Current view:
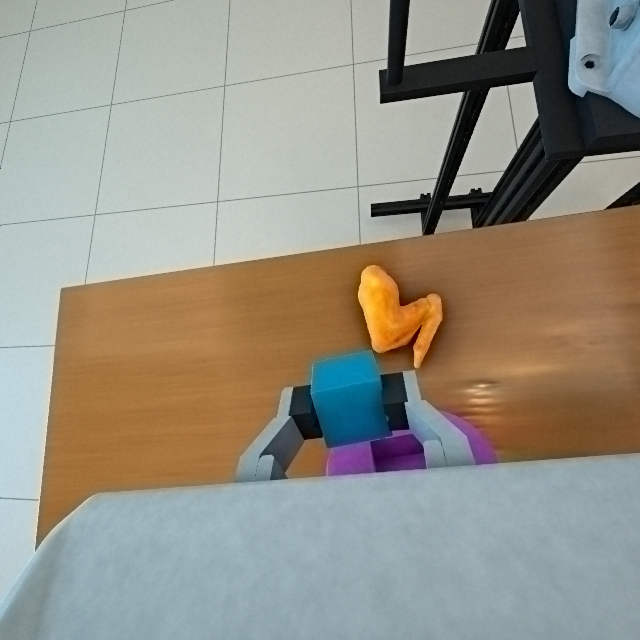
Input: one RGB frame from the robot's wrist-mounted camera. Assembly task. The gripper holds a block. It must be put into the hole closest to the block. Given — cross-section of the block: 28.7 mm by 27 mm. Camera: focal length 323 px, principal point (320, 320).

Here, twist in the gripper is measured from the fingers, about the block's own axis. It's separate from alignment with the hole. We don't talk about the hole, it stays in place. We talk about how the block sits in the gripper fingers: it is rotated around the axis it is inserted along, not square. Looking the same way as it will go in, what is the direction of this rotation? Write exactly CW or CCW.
CCW
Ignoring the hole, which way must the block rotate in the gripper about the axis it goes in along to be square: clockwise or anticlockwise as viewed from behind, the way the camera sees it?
clockwise
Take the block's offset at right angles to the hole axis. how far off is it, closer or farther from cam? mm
closer, 2 mm
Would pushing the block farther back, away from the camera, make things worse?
No
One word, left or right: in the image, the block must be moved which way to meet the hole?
right
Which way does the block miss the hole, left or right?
left
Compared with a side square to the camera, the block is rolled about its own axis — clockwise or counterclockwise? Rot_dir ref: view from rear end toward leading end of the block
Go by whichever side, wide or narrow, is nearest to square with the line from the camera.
clockwise
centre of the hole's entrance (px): (405, 457)
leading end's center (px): (356, 423)
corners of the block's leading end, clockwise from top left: (326, 411), (382, 400), (393, 437), (326, 449)
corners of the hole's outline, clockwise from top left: (369, 441), (430, 430), (450, 477), (377, 489)
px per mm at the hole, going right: 2.1
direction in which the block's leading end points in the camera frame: [0.24, 0.91, 0.32]
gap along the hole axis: 27 mm
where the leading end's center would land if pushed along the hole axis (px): (368, 467)
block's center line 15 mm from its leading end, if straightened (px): (350, 396)
